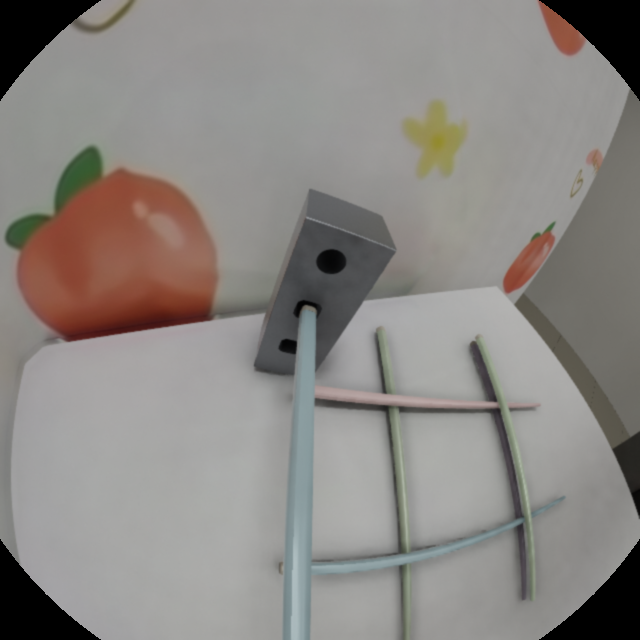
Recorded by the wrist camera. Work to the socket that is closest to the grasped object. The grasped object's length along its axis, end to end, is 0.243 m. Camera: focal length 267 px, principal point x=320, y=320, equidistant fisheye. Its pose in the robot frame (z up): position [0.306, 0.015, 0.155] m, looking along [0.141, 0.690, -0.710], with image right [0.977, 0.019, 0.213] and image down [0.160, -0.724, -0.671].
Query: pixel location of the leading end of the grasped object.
x=308, y=310

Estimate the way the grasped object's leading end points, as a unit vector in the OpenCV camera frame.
[0.00, -0.60, 0.80]

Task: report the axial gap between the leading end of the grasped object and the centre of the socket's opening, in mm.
4.8

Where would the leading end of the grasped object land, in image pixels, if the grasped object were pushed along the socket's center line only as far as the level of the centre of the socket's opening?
x=308, y=303

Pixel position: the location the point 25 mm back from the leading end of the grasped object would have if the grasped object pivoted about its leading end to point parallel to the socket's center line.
x=305, y=354

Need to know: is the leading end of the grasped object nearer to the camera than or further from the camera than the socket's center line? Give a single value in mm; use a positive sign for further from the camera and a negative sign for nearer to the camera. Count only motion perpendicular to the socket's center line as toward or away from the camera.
-4.8

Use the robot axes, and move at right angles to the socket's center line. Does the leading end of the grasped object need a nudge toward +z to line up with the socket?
No

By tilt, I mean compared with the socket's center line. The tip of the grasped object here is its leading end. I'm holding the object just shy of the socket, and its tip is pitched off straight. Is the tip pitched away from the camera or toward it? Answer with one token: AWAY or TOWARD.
AWAY

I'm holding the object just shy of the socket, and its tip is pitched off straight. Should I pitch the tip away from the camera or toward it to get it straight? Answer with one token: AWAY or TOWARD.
TOWARD

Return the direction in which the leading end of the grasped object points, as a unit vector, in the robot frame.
[0.02, 0.99, -0.17]

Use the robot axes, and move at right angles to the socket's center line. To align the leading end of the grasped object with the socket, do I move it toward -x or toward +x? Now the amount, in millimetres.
0.4 mm +x

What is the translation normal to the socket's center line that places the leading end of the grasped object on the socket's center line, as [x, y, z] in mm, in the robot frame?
[0.4, 0.0, -4.8]

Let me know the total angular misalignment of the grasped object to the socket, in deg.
10.0
